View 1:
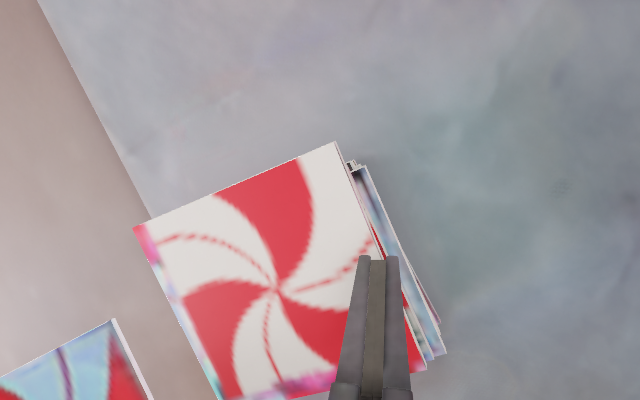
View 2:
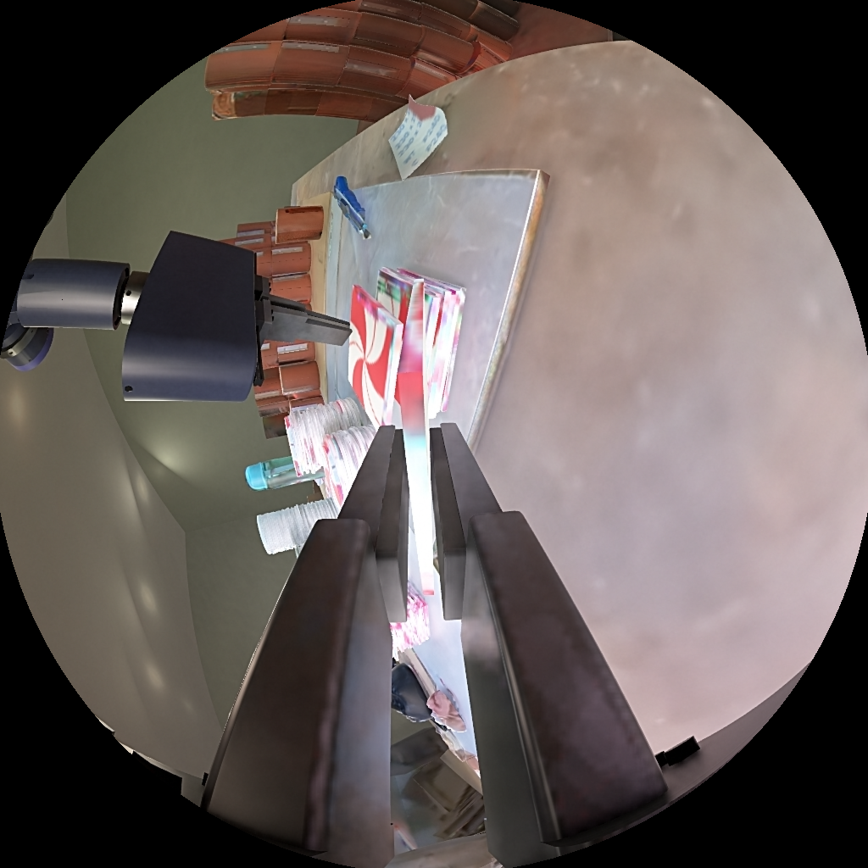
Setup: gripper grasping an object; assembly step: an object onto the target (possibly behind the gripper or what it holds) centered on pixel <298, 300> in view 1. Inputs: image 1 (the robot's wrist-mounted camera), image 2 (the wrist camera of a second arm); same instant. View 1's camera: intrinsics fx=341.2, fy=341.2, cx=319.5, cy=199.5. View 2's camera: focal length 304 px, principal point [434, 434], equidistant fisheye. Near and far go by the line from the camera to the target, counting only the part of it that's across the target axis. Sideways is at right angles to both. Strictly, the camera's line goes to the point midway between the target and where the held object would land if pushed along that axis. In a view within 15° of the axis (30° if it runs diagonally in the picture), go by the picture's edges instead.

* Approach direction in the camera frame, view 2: [0.86, -0.21, 0.47]

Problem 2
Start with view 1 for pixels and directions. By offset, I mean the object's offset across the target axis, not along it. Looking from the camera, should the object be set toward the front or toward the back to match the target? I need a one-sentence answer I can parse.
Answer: It should be set toward the back.

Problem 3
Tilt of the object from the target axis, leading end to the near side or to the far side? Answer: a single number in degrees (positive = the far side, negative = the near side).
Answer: 0

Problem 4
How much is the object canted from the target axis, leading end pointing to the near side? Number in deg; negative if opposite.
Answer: 0
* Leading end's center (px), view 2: [371, 358]
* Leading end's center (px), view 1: [275, 290]
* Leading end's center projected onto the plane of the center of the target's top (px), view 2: [391, 355]
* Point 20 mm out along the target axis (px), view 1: [286, 323]
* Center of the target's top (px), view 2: [394, 340]
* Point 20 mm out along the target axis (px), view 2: [371, 342]

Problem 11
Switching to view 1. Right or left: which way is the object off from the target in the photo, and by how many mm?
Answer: Left, 12 mm

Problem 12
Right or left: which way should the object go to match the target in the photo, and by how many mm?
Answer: Right, 12 mm
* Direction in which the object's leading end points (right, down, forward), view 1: [0.20, -0.22, 0.96]

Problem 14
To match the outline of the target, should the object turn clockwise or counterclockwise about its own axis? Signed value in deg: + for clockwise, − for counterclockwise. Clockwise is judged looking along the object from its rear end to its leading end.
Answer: -2

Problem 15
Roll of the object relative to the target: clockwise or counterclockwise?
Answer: Clockwise
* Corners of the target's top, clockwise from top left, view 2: [378, 269], [434, 297], [413, 424], [370, 367]
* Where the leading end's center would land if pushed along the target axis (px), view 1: [287, 273]

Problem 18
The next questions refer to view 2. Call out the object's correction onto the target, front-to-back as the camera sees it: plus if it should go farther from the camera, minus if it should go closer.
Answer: -8 mm

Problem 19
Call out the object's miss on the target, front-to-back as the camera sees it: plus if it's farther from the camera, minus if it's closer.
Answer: +8 mm
